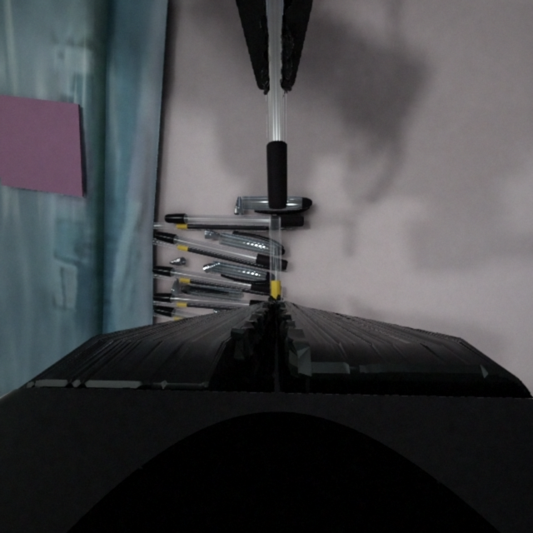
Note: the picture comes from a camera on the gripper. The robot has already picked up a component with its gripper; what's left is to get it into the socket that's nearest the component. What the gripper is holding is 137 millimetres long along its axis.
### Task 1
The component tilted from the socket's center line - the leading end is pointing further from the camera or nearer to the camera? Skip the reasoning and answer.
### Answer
Further
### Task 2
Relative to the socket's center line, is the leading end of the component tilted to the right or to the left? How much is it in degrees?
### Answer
Right, 0.8 degrees
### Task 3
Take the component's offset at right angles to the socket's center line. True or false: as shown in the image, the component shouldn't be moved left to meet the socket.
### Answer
True
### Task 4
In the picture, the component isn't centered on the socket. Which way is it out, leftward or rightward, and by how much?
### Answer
Leftward, 1.5 mm
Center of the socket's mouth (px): (277, 208)
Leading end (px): (274, 217)
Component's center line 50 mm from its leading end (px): (276, 320)
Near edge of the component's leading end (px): (274, 216)
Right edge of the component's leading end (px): (280, 217)
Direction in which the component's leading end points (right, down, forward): [-0.01, -1.00, 0.07]
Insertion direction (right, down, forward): [-0.04, -0.97, -0.23]
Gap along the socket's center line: 4.5 mm
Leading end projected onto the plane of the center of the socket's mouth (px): (274, 208)
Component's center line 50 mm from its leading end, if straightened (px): (278, 310)
